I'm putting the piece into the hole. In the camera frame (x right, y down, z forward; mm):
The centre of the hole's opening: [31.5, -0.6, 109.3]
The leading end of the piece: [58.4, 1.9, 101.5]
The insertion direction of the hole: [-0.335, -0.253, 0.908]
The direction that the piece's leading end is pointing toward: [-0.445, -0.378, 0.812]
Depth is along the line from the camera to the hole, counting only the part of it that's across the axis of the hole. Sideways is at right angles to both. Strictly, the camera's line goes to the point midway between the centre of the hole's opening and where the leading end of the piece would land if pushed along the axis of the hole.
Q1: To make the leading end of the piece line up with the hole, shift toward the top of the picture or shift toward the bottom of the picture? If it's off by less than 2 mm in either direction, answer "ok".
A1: Down
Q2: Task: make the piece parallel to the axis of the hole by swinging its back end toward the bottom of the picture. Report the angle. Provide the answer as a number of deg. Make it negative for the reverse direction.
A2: -5
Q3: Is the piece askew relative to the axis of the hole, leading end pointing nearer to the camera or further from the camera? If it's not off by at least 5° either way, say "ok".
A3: Nearer
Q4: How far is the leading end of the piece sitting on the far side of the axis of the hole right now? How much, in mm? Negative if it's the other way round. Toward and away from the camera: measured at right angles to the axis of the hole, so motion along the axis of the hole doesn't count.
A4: 21.2
